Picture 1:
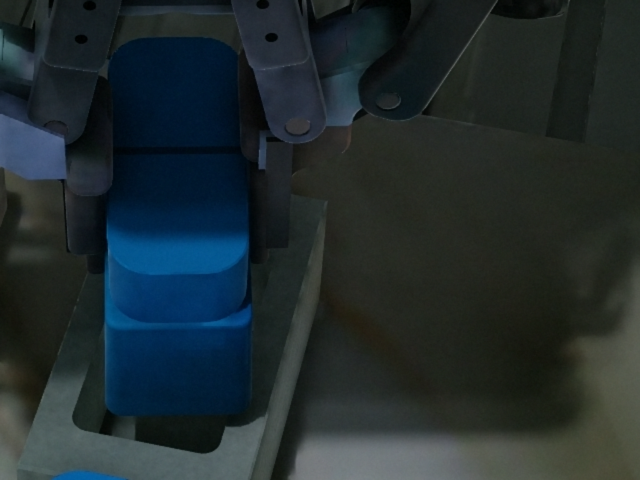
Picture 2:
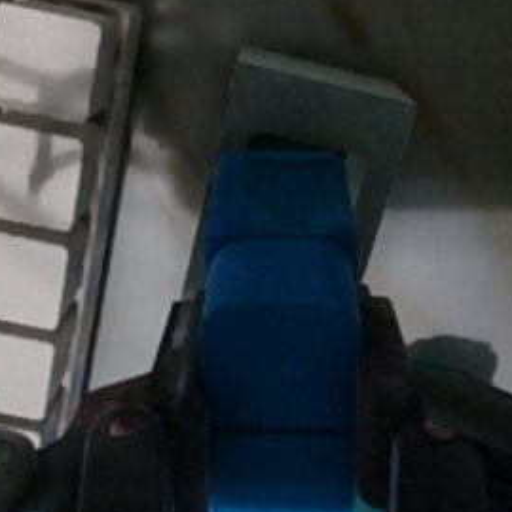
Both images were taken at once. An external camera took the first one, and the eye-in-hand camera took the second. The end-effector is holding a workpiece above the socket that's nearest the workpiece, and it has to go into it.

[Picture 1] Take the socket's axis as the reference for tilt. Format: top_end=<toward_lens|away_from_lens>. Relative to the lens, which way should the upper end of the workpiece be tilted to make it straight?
top_end=away_from_lens
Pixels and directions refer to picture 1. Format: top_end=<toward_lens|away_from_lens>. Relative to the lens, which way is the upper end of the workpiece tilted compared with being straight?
top_end=toward_lens
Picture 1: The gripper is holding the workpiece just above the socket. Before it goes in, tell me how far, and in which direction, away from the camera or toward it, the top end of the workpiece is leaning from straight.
9 degrees, toward the camera
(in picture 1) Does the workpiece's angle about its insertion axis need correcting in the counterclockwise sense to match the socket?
No.
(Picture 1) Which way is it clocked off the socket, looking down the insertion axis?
Counterclockwise
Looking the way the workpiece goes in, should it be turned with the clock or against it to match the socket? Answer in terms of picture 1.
With it
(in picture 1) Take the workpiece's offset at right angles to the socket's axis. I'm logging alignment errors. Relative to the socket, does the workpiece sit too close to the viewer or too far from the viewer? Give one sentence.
It sits too far from the viewer.
